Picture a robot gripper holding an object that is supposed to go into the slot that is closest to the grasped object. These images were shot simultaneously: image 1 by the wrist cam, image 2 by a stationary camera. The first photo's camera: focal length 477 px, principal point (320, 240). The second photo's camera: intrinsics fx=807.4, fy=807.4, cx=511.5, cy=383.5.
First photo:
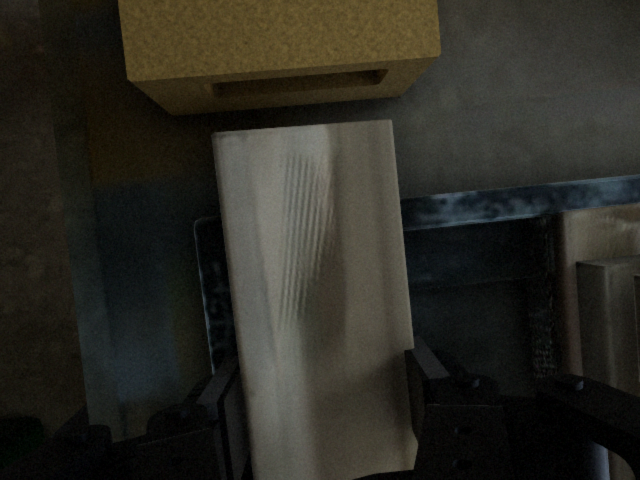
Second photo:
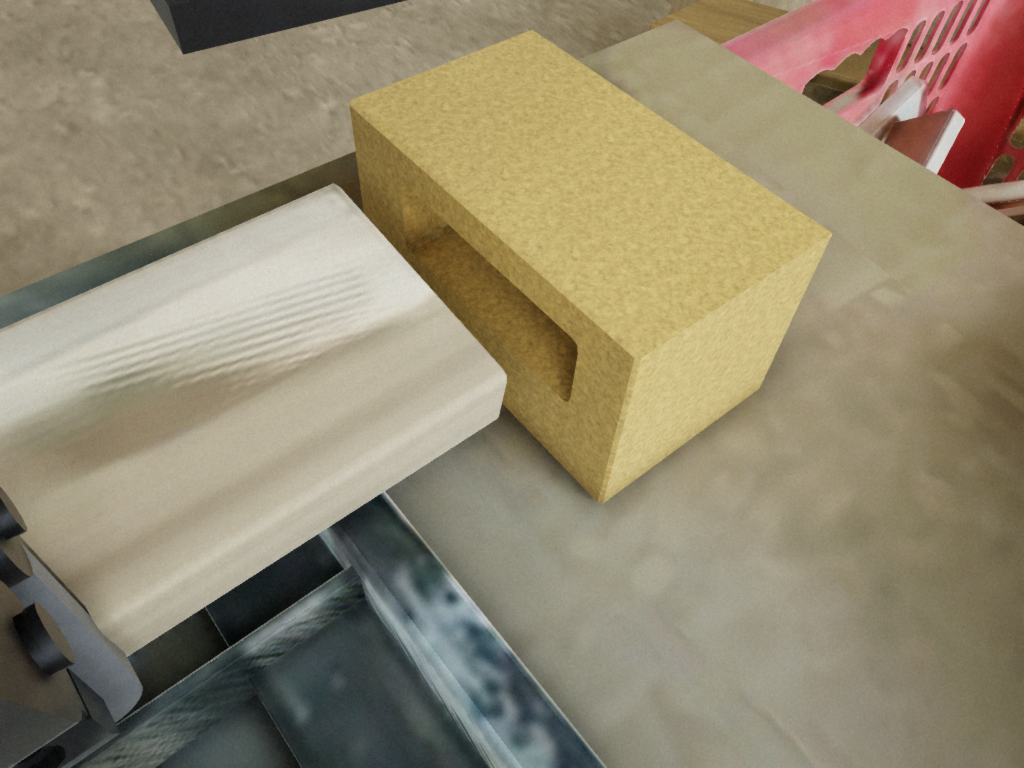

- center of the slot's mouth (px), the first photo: (297, 84)
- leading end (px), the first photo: (301, 130)
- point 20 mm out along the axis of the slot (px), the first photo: (304, 156)
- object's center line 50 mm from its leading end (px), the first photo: (321, 314)
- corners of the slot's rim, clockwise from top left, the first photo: (202, 83), (390, 68), (379, 84), (212, 98)
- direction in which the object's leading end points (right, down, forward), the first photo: [-0.11, -0.99, -0.06]
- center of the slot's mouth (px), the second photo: (481, 289)
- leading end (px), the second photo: (415, 298)
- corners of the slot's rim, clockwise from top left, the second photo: (400, 180), (579, 344), (569, 406), (405, 246)
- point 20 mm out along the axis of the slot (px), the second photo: (386, 340)
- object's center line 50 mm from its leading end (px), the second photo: (119, 456)
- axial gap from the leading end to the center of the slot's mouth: 13.6 mm
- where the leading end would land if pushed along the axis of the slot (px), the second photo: (481, 263)
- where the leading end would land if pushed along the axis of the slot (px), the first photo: (296, 78)
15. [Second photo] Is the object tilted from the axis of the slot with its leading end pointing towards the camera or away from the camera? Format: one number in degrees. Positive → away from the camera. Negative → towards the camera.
1
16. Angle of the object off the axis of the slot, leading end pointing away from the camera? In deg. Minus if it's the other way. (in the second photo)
1
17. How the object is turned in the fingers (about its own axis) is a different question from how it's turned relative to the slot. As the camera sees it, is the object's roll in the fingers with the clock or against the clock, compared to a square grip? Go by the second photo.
with the clock
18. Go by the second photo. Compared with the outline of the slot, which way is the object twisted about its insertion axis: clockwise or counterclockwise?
It's twisted clockwise.
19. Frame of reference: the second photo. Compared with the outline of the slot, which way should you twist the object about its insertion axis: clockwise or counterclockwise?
Twist it counterclockwise.
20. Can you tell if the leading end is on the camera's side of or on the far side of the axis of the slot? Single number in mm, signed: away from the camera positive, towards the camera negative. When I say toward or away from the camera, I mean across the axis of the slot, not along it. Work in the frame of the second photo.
-4.6
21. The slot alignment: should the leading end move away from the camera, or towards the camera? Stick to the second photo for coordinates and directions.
away
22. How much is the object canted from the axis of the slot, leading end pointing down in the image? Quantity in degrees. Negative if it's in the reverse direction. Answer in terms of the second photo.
0
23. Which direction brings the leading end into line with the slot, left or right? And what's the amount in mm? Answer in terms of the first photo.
0.0 mm
